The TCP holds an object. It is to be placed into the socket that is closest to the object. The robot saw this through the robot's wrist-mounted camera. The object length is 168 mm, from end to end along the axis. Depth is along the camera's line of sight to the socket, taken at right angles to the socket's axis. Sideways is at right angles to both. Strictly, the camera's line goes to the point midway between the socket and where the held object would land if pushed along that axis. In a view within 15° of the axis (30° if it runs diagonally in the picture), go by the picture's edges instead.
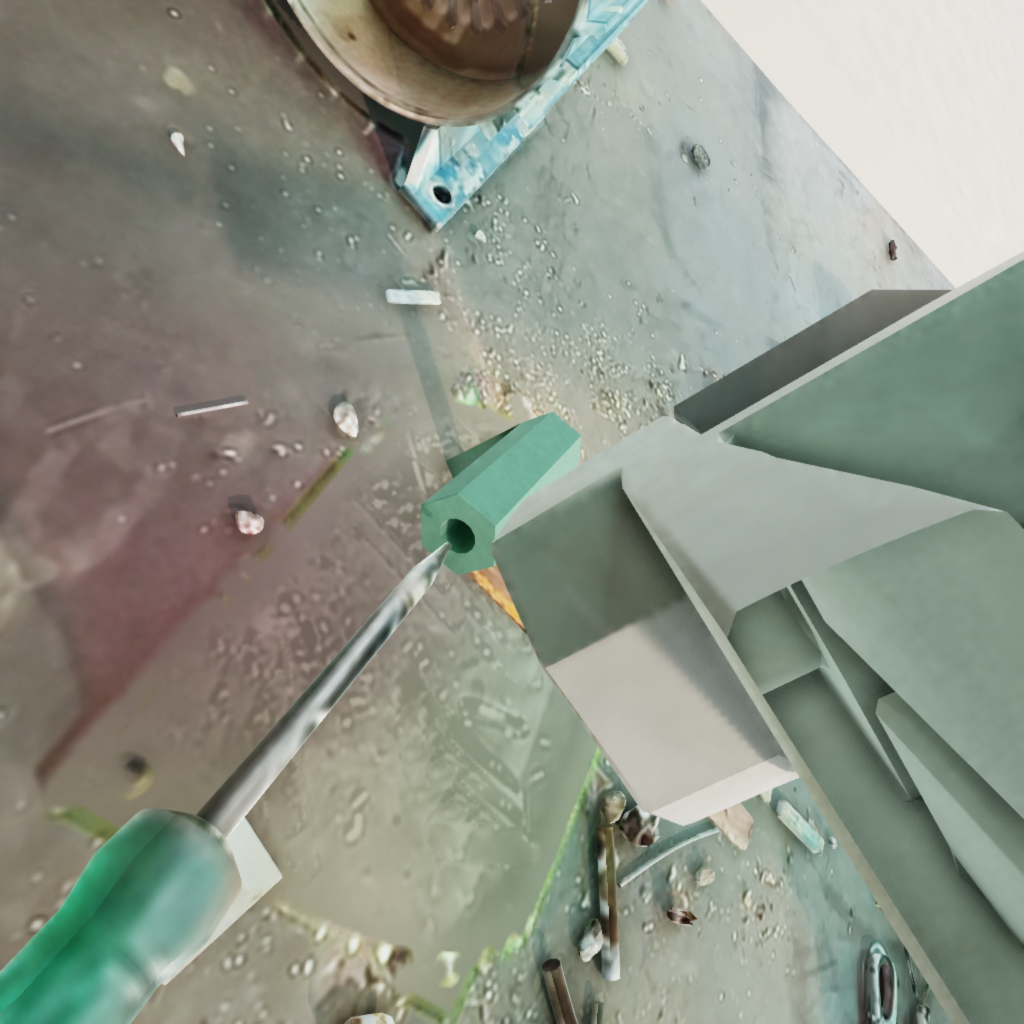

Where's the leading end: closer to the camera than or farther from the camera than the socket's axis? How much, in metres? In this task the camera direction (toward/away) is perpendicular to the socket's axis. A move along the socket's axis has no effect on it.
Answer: Farther, 0.0002 m

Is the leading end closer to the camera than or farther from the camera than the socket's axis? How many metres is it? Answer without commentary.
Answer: Farther, 0.0002 m

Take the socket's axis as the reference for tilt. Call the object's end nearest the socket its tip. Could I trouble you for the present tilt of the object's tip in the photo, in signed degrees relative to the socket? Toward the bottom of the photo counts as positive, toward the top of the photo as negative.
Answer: -3.6°

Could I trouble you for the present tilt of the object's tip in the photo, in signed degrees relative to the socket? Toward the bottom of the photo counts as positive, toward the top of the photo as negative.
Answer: -3.6°

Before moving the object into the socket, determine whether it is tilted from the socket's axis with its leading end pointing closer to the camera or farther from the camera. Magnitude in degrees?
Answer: Farther, 2.8°

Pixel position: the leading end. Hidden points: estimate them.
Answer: [448, 544]

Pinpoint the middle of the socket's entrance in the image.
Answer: [457, 536]

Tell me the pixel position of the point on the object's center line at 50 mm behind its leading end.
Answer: [329, 686]

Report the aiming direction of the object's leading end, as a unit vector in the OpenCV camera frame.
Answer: [0.33, -0.45, 0.83]

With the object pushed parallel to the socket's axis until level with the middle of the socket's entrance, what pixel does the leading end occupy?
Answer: [456, 536]

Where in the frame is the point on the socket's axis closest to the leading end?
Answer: [449, 544]
